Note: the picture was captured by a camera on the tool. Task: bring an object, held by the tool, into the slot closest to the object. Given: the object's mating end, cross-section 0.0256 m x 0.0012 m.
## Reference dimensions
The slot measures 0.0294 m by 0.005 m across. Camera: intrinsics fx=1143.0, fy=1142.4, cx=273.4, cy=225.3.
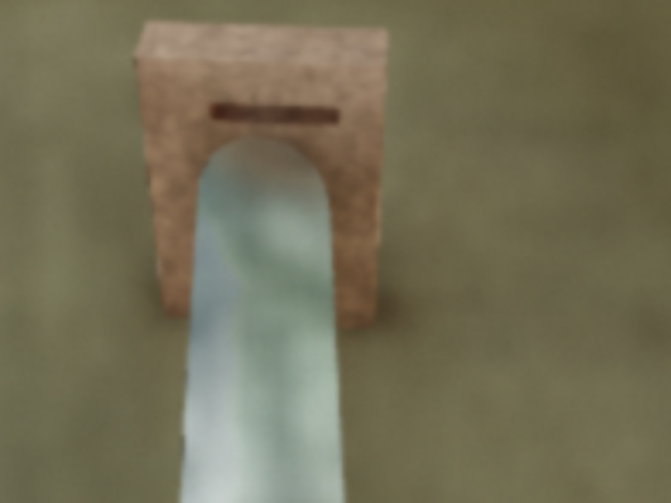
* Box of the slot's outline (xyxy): [209, 103, 340, 125]
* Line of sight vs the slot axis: 34 degrees
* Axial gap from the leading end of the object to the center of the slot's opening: 3.2 mm
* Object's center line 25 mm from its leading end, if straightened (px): [250, 208]

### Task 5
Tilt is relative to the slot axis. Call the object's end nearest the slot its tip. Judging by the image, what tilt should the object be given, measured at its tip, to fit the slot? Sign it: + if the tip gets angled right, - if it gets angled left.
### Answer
7°

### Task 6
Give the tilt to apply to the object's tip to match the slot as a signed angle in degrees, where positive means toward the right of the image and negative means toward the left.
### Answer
+7°

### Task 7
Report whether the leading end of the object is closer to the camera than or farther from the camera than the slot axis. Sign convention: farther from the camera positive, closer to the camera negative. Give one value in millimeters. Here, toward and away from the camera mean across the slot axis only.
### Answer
+4.9

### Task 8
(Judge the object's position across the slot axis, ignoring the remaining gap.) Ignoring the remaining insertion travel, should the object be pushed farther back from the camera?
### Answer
No.

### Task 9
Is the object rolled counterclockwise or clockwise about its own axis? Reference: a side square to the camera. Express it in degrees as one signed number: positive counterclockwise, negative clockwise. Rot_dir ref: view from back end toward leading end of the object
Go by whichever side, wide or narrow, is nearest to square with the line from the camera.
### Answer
-11

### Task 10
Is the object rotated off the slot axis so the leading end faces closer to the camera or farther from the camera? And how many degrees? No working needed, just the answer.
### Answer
6 degrees closer

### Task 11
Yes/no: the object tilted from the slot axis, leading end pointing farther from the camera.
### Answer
No
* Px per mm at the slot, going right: 4.5

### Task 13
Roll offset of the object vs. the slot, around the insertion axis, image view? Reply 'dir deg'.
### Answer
cw 13

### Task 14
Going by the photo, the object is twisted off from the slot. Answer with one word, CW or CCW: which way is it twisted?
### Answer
CW
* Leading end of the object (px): [264, 139]
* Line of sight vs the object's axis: 42 degrees
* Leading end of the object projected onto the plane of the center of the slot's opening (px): [265, 131]
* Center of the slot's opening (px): [274, 114]
